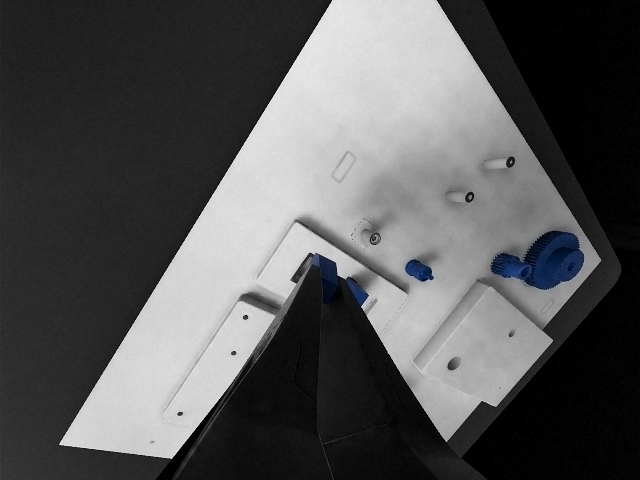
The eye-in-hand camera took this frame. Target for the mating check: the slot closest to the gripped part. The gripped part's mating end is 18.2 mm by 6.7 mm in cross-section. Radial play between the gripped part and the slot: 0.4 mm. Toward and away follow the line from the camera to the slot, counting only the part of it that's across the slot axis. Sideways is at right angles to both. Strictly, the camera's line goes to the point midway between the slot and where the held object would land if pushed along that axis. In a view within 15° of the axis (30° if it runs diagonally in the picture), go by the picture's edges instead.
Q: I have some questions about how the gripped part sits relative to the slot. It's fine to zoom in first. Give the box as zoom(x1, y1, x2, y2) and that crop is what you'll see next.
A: zoom(240, 170, 370, 300)
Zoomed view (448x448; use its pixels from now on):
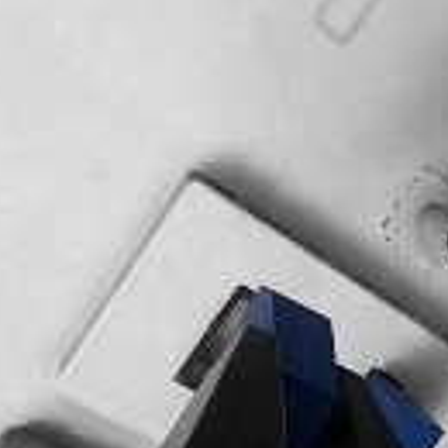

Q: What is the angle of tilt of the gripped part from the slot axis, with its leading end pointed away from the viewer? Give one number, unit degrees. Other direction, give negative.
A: 4.5

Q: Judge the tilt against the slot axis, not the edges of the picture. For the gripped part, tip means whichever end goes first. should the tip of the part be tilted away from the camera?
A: no

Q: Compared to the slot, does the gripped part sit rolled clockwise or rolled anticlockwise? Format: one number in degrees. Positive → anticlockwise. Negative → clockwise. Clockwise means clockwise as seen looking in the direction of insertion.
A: 5.3

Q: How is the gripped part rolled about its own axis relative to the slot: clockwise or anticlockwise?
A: Anticlockwise

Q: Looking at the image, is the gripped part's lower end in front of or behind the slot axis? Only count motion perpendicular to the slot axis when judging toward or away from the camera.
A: In front

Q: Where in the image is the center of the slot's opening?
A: (229, 344)

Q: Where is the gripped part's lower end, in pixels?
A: (251, 343)

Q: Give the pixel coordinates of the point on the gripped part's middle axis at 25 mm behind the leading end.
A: (288, 414)

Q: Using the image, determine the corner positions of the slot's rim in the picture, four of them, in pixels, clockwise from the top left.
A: (241, 296), (271, 314), (218, 390), (187, 374)

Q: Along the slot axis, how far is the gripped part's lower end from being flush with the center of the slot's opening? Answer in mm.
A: 30 mm

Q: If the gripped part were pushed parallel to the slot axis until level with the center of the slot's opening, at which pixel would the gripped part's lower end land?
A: (221, 281)
